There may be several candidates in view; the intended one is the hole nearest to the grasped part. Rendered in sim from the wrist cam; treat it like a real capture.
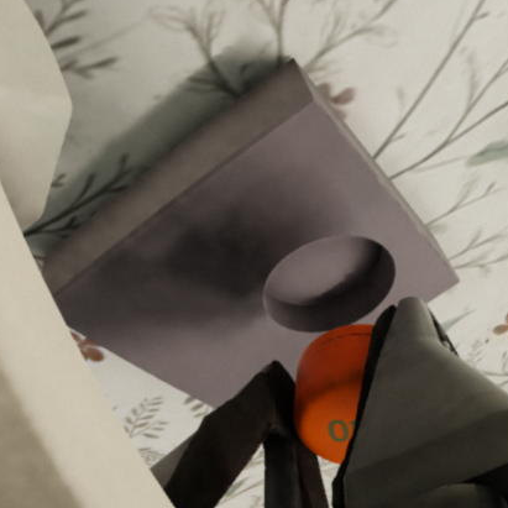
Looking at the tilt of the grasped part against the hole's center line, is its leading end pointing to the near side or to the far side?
Far side
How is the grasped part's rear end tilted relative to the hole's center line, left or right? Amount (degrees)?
12° left
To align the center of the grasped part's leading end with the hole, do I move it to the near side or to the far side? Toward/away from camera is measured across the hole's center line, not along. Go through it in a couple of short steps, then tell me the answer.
Leading end at [361, 374], hole at [330, 287]
Gap along the axis ≈ 27.4 mm
Pushed straight in, it lands at [331, 292]
Its miss has a component of 5.3 px to the far side
Scale that way ≈ 2.46 px/mm
Offset = 5.3 / 2.46 = 2.2 mm
Answer: Near side
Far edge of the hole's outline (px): [344, 326]
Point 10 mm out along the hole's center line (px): [340, 315]
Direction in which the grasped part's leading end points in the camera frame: [0.03, -0.39, 0.92]
